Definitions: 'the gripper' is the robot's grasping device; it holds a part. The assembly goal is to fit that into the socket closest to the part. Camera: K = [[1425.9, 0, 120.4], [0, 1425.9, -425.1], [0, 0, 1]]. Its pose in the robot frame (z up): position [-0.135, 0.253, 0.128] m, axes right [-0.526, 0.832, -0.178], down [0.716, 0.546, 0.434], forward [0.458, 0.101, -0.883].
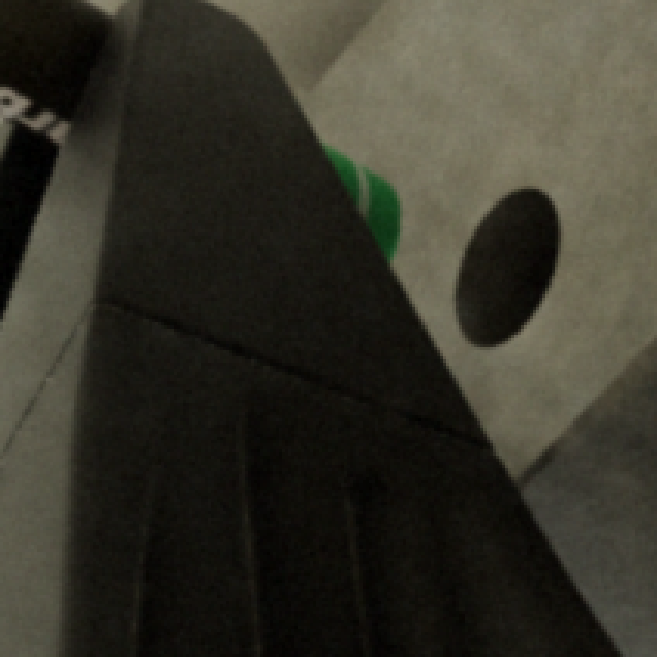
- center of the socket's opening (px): (506, 265)
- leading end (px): (361, 243)
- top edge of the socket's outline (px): (539, 189)
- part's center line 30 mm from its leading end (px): (56, 64)
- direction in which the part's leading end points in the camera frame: [0.79, 0.56, 0.24]
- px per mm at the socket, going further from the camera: 6.9
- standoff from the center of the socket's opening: 12.5 mm
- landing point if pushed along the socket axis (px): (488, 321)

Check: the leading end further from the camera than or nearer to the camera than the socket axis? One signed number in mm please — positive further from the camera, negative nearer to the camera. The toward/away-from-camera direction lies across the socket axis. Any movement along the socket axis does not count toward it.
-1.0

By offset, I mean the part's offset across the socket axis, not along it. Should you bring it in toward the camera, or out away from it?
Out away from it

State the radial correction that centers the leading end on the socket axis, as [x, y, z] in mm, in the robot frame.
[-2.5, 0.0, -3.8]

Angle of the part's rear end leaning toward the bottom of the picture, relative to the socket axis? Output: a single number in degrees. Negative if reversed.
1

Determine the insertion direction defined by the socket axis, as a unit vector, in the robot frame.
[0.00, 1.00, 0.00]

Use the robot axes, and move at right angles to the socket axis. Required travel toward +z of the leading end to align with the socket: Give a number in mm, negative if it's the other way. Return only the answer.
-3.8

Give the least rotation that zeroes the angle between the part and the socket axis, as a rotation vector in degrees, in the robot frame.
[6, 0, 5]

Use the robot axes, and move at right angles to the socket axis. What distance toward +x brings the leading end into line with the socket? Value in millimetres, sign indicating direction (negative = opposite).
-2.5

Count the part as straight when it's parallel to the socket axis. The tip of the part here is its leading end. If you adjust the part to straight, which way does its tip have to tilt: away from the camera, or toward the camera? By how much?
Toward the camera, 8 degrees

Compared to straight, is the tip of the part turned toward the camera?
No
